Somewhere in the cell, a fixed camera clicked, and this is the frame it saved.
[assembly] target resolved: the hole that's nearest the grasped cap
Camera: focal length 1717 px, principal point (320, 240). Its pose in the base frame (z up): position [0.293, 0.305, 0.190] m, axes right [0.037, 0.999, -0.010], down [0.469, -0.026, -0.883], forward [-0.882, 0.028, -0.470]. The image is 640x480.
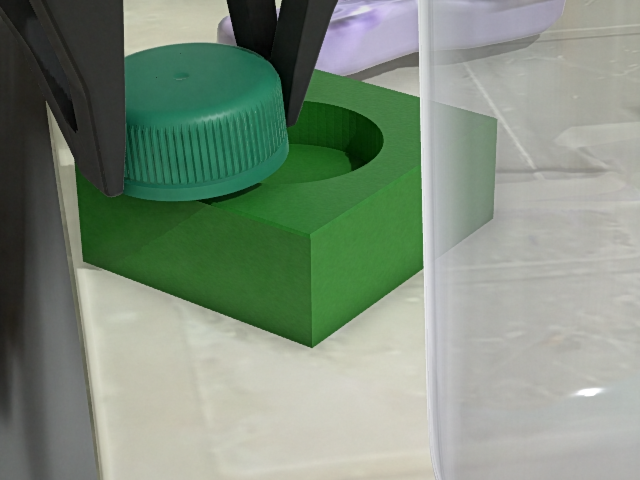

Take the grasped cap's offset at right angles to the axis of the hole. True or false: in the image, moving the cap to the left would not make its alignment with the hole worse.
False
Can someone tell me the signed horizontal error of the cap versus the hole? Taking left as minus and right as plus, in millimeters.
-20.8 mm
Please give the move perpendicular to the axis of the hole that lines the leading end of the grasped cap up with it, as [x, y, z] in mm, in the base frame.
[-12.3, 20.6, 0.0]
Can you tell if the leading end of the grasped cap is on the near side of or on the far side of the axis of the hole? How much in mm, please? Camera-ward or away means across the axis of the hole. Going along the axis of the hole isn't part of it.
near side, 11.9 mm
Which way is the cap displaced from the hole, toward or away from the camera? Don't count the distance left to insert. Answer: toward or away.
toward
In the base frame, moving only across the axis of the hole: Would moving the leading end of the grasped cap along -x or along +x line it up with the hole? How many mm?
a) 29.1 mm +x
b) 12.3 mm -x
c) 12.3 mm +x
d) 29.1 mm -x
b
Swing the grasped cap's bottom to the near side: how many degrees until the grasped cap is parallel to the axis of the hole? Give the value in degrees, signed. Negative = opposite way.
+1
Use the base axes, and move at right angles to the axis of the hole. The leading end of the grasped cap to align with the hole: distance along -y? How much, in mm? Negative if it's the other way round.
-20.6
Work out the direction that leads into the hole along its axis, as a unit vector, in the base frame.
[0.00, 0.00, -1.00]
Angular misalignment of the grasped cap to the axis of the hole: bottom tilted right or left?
right
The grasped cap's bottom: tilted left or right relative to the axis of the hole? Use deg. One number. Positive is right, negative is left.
+3
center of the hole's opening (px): (284, 140)
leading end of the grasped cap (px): (191, 154)
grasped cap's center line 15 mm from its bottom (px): (184, 92)
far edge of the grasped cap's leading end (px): (192, 113)
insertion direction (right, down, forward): [0.01, 0.88, 0.47]
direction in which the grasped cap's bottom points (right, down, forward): [0.07, 0.87, 0.49]
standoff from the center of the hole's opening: 2.6 mm
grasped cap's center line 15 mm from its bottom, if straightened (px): (188, 92)
